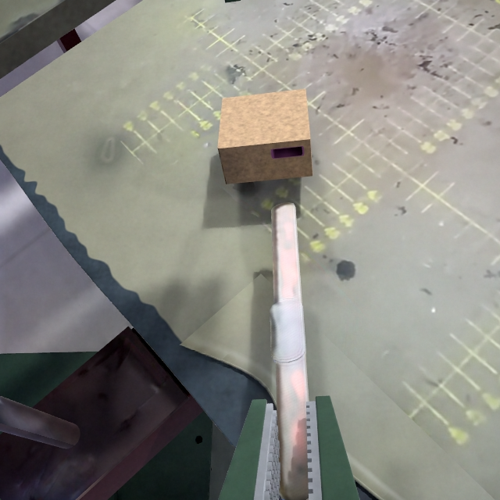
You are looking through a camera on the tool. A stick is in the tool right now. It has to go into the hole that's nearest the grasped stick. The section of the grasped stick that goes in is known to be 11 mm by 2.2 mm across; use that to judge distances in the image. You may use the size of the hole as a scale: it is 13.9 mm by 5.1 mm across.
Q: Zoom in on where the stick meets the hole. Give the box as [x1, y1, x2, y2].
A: [180, 120, 350, 290]
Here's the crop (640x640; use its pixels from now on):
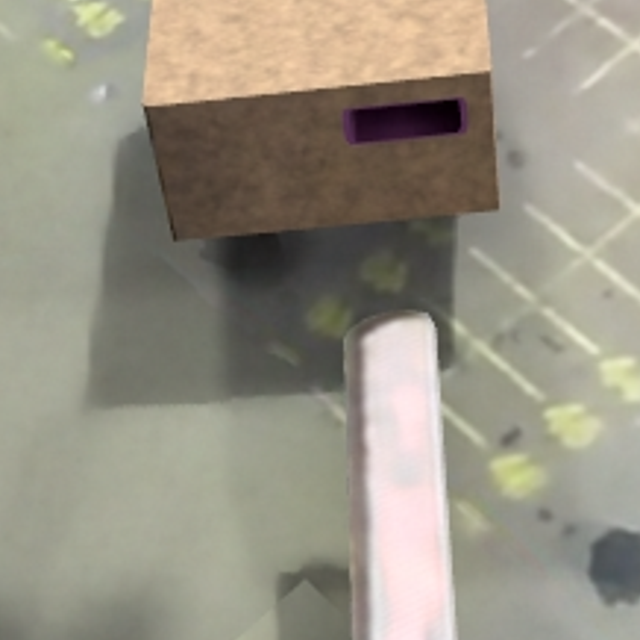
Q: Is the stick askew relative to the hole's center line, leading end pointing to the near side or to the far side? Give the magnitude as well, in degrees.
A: 3° to the near side
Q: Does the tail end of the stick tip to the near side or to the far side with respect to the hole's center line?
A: far side
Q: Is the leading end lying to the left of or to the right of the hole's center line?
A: left
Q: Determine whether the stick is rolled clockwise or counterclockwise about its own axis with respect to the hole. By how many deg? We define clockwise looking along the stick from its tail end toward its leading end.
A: 9° counterclockwise
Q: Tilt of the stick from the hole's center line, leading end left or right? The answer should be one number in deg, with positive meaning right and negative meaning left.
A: -1
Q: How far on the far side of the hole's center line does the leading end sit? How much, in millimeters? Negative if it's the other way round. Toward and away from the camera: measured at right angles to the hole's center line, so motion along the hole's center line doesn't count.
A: 9.6
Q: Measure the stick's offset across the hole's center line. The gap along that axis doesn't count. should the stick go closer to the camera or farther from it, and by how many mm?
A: closer to the camera, 9.6 mm
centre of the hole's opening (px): [405, 121]
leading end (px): [388, 316]
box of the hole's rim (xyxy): [347, 99, 462, 143]
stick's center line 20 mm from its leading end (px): [394, 443]
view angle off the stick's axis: 46°
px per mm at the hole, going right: 8.0
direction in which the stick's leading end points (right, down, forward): [0.01, -0.77, 0.63]
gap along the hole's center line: 25.1 mm
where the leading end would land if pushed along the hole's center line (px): [384, 182]
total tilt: 3°
